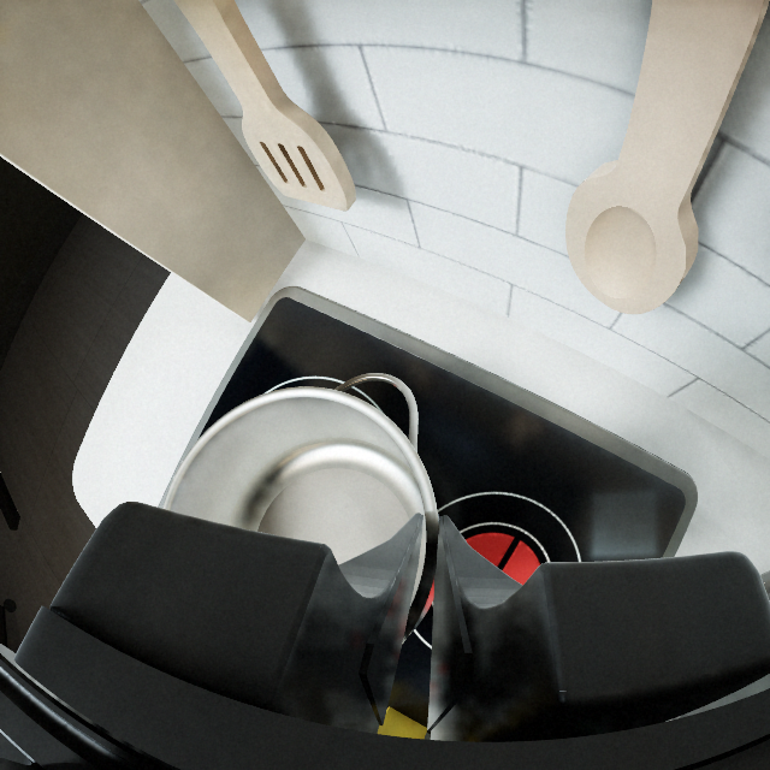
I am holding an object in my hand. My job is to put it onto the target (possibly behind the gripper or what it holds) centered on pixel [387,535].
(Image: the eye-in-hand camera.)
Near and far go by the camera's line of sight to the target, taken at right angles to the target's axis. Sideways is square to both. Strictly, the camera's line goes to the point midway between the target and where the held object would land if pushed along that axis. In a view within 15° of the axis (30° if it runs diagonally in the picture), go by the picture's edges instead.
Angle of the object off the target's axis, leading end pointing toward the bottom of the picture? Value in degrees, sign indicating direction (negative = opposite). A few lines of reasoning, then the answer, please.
Leading end at (328, 551)
50 mm back along its center line: (272, 534)
If it were straight, that would be at (276, 567)
The difference has a component of 33.2 px toward the top of the picture
At about 2.72 px/mm, that's 33.2 / 2.72 = 12.2 mm
Its back end leans asin(12.2 / 50) = 14° that way, so its leading end points toward the bottom of the picture
=> 14

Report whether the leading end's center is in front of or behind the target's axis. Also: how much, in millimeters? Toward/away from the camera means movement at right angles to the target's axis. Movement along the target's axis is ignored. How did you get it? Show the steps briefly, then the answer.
Leading end at (328, 551), target at (387, 535)
Gap along the axis ≈ 19.0 mm
Pushed straight on, it lands at (341, 546)
Its miss has a component of 46.4 px away from the viewer
Scale that way ≈ 1.86 px/mm
Offset = 46.4 / 1.86 = 24.9 mm
=> behind, 24.9 mm

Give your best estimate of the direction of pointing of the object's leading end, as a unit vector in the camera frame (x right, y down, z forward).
[0.29, 0.48, 0.83]

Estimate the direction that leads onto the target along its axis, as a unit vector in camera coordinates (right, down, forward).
[0.24, 0.26, 0.94]
